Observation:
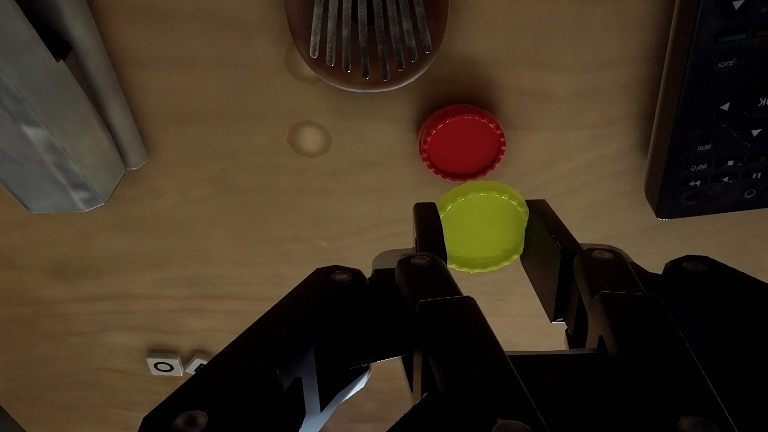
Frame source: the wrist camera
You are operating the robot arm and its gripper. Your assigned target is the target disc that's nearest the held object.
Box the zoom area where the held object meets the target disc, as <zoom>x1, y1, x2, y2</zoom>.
<zoom>350, 50, 610, 310</zoom>
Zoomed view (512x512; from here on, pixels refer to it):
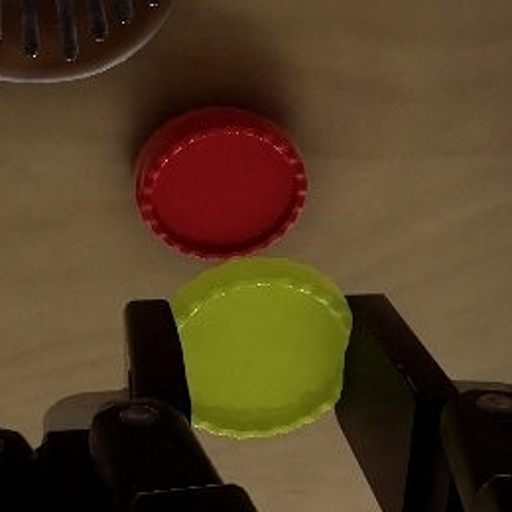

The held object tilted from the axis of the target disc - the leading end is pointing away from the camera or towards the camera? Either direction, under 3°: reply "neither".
away

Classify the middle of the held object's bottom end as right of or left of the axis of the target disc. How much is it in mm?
0.6 mm right

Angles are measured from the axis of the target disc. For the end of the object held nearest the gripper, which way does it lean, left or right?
right

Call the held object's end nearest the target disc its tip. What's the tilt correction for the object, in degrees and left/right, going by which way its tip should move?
2° right

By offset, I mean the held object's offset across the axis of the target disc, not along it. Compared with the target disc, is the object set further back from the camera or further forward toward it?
Further forward

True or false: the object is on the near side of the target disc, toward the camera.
True
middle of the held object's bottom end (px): [252, 339]
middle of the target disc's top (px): [224, 196]
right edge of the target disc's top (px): [307, 180]
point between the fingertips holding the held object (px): [252, 351]
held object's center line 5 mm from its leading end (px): [257, 358]
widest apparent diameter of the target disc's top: 167 px
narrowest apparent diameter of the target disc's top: 134 px
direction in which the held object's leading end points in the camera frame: [-0.01, -0.58, 0.82]
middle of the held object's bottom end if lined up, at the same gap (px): [251, 356]
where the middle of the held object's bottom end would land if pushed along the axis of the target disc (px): [224, 180]
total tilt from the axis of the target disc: 7°
